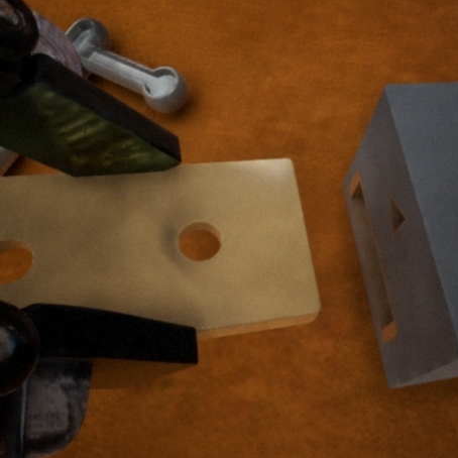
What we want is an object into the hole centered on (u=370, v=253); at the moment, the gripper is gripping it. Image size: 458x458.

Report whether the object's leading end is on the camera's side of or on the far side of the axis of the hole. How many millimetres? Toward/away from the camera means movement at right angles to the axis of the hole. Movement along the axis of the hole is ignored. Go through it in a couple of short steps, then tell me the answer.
Leading end at [303, 237], hole at [370, 253]
Gap along the axis ≈ 21.7 mm
Pushed straight in, it lands at [386, 228]
Its miss has a component of 19.1 px towards the camera
Scale that way ≈ 1.25 px/mm
Offset = 19.1 / 1.25 = 15.3 mm
=> 15.3 mm to the camera's side

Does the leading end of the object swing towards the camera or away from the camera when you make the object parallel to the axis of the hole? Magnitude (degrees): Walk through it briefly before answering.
If it were straight, the object would be seen about 79° from end-on
It's seen about 77° from end-on
Its tail end leans 79 - 77 = 2° towards the camera, so its leading end points away from the camera
=> 2° towards

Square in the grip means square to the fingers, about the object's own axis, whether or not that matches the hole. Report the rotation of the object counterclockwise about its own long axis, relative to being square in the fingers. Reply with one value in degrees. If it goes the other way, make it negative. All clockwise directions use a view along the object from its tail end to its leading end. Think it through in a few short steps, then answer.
Across its leading end, its midline runs from [289, 166] to [318, 317]
Square in the fingers, that would run from [289, 165] to [318, 318]
So it's rolled about 1° counterclockwise
=> 1

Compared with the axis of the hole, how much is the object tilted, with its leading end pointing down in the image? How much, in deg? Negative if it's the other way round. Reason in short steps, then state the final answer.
Leading end at [303, 237]
50 mm back along its center line: [80, 261]
If it were straight, that would be at [81, 260]
The difference has a component of 1.5 px down in the image
At about 4.57 px/mm, that's 1.5 / 4.57 = 0.3 mm
Its tail end leans asin(0.3 / 50) = 0° that way
=> 0
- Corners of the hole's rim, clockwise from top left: [359, 180], [393, 320], [381, 330], [351, 197]
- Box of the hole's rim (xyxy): [351, 180, 393, 330]
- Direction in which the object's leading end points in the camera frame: [0.96, -0.10, 0.26]
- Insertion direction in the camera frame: [0.97, -0.09, 0.23]
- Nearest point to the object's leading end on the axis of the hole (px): [295, 262]
